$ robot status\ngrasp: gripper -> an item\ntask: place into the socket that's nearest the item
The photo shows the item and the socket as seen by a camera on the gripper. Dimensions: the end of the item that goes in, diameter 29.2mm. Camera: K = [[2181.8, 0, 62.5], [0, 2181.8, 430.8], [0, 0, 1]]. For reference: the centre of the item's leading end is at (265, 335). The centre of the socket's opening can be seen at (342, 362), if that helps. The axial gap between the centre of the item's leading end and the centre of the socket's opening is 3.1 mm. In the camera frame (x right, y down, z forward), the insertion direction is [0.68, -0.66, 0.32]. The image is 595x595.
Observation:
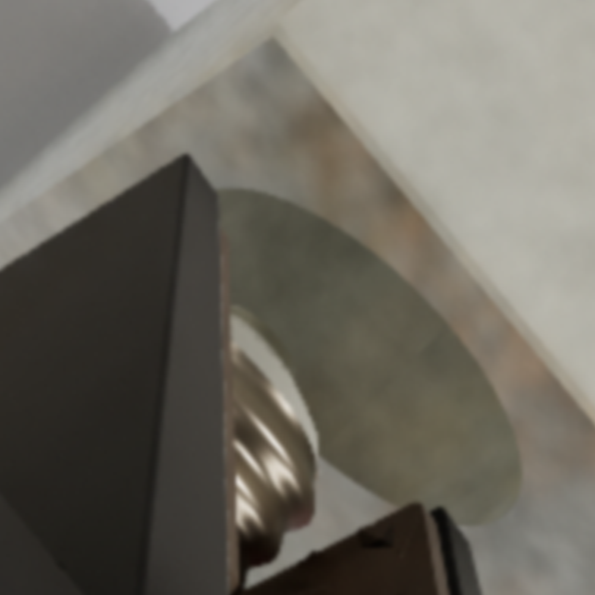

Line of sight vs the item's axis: 71 deg
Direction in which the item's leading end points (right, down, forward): [0.70, -0.68, 0.23]
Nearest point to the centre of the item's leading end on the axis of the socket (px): (316, 388)
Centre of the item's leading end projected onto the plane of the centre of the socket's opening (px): (291, 309)
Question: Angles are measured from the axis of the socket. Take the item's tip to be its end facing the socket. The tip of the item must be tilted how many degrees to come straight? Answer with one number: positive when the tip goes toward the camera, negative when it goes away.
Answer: -5°
